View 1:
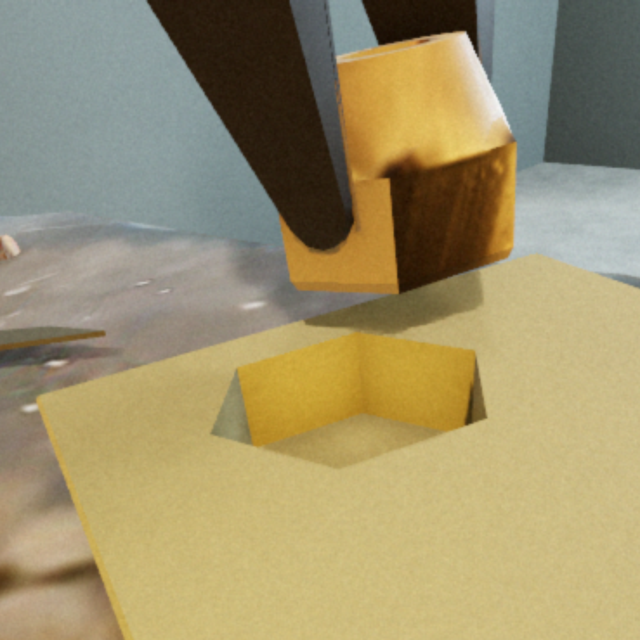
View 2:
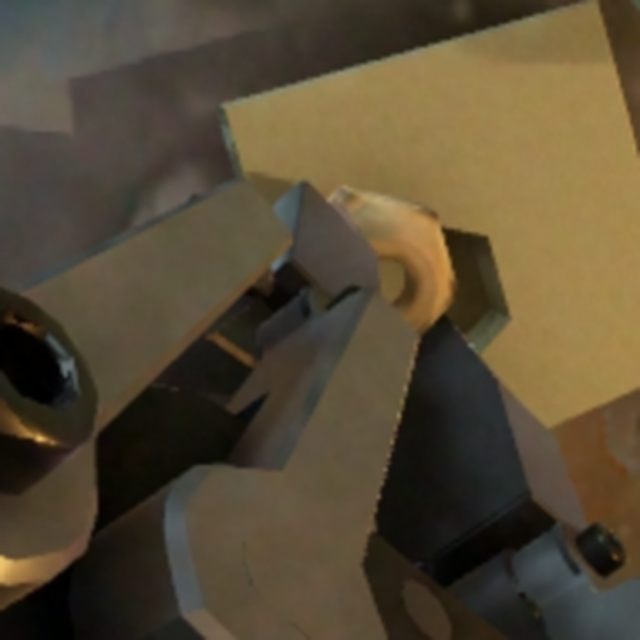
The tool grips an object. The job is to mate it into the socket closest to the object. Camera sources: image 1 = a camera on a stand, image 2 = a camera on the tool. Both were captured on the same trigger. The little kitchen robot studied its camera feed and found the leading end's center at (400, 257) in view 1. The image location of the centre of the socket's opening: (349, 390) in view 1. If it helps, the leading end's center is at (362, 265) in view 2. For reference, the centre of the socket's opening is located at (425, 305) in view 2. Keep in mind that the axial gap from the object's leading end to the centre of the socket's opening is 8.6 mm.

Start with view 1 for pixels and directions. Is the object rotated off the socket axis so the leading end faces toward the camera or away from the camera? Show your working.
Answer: If it were straight, the object would be seen about 75° from end-on
It's seen about 76° from end-on
Its rear end leans 76 - 75 = 1° away from the camera, so its leading end points toward the camera
Answer: Toward
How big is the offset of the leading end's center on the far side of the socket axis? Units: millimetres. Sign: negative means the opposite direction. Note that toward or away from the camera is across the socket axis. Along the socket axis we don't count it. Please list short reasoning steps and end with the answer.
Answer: View 1: leading end at (400, 257), socket at (349, 390)
View 2: leading end at (362, 265), socket at (425, 305)
Let g be the gap along the axis, d the offset away from view 1's camera, and s the offset to the right in view 1
s ≈ 6.8 mm
In view 1 it looks 13.7 mm out along the axis: 0.91 g + 0.41 d - 0.02 s = 13.7
In view 2 it looks -12.1 mm out along the axis: 0.34 g - 0.84 d - 0.42 s = -12.1
Solving: g = 8.7 mm, d = 14.5 mm
Answer: 14.5
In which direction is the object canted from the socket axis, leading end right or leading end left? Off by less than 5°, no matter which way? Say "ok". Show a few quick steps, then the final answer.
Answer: Leading end at (400, 257)
10 mm back along its center line: (392, 152)
If it were straight, that would be at (397, 152)
The difference has a component of 5.0 px left
At about 9.49 px/mm, that's 5.0 / 9.49 = 0.5 mm
Its rear end leans asin(0.5 / 10) = 3° that way, so its leading end points right
Answer: ok
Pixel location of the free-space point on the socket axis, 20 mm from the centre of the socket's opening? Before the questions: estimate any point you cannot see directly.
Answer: (329, 175)
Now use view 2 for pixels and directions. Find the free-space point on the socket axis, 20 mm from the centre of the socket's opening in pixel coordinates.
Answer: (460, 330)
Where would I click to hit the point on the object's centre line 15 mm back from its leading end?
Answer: (380, 285)
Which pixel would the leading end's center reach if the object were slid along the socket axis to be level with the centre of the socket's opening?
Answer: (351, 257)
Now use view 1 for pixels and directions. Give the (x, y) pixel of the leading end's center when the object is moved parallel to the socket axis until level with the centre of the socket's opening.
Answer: (403, 334)
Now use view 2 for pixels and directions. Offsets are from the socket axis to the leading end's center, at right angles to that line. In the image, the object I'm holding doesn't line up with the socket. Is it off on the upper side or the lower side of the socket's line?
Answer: upper
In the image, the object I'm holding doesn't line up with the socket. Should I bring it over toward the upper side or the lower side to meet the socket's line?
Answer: lower
